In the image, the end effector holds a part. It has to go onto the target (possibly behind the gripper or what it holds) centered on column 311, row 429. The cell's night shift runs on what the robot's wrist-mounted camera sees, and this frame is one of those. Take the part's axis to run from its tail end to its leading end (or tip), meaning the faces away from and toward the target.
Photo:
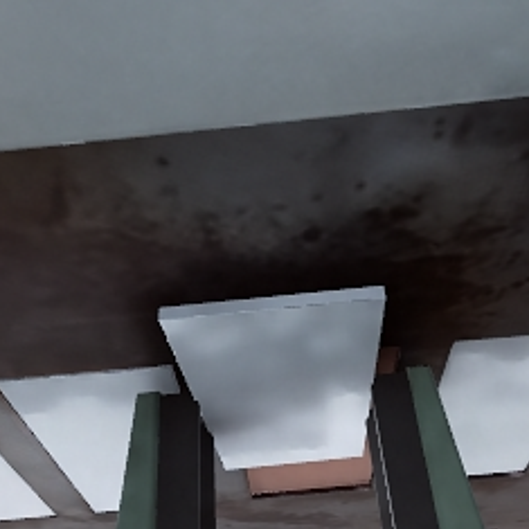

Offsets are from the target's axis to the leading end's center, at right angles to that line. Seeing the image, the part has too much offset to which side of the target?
The left

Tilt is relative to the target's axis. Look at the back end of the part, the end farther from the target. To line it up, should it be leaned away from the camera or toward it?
Toward it

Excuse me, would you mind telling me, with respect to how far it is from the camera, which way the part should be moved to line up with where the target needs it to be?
Farther from the camera

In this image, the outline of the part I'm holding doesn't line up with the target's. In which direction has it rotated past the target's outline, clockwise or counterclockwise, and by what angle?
Counterclockwise, 2.0°.

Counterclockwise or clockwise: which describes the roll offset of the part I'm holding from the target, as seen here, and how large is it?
Counterclockwise, 2.0°.

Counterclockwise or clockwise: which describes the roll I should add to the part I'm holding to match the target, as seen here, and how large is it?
Clockwise, 2.0°.
